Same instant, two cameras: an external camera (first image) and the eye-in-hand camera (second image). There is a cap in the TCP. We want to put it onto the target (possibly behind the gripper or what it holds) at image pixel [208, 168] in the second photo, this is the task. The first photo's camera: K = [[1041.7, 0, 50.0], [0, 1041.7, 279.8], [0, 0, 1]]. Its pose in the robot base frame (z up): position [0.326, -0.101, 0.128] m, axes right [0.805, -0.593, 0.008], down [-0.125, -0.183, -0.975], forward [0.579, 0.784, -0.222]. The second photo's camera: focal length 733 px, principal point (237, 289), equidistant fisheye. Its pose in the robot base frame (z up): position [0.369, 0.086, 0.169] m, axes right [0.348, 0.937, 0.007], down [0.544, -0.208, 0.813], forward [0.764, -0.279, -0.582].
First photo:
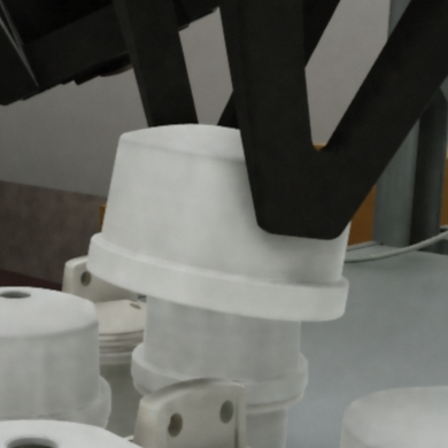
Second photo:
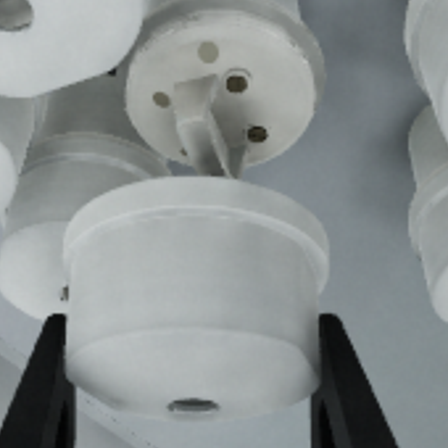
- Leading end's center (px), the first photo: (212, 288)
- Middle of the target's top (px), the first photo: (194, 383)
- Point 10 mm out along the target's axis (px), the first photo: (196, 336)
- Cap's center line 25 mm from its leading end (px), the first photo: (236, 162)
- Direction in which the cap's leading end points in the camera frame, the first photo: [-0.15, 0.97, 0.18]
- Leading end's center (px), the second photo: (195, 251)
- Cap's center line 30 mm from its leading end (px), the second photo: (193, 400)
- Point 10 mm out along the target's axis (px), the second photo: (207, 204)
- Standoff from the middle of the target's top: 20 mm
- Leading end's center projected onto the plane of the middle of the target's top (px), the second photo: (198, 176)
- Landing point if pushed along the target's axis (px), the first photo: (208, 386)
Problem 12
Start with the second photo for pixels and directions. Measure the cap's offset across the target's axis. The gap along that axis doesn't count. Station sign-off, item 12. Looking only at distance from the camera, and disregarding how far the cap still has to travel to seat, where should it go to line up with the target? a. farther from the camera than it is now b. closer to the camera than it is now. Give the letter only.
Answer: b
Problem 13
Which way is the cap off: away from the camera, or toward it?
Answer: away
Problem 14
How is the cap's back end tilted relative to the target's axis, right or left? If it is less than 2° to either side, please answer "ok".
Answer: ok
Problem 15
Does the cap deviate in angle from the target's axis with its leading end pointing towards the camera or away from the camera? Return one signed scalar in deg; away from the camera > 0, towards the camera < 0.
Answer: -8.7
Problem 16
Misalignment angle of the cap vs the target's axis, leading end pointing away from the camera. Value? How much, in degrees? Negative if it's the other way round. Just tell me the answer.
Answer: -8.7
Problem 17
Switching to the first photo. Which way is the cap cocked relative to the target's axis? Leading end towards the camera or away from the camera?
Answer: Towards
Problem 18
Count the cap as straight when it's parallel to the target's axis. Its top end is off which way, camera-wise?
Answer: Away from the camera.
